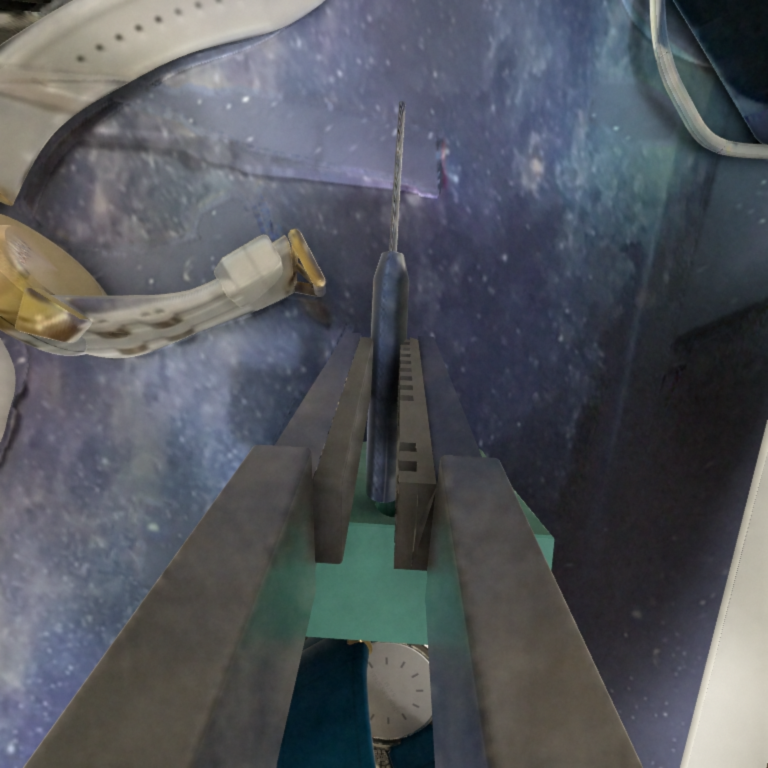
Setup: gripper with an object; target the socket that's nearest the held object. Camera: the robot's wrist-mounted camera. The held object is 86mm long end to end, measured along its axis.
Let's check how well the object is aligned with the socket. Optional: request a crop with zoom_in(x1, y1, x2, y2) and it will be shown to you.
zoom_in(190, 270, 510, 590)
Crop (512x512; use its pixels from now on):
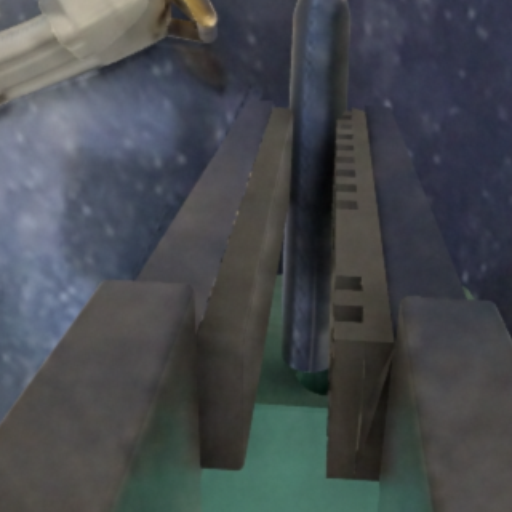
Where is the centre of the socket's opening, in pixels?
[327, 377]
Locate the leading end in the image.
[308, 359]
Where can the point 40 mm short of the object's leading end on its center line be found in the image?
[321, 80]
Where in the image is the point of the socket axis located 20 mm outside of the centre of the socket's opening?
[335, 240]
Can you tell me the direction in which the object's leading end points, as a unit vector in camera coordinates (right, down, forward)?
[-0.04, 0.99, 0.11]
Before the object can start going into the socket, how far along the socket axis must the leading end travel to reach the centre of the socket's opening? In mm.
2.4 mm
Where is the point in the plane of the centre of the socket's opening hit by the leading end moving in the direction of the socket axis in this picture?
[307, 375]
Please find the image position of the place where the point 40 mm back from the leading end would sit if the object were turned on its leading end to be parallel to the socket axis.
[325, 80]
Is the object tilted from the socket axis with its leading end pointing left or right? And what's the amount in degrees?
Right, 1°
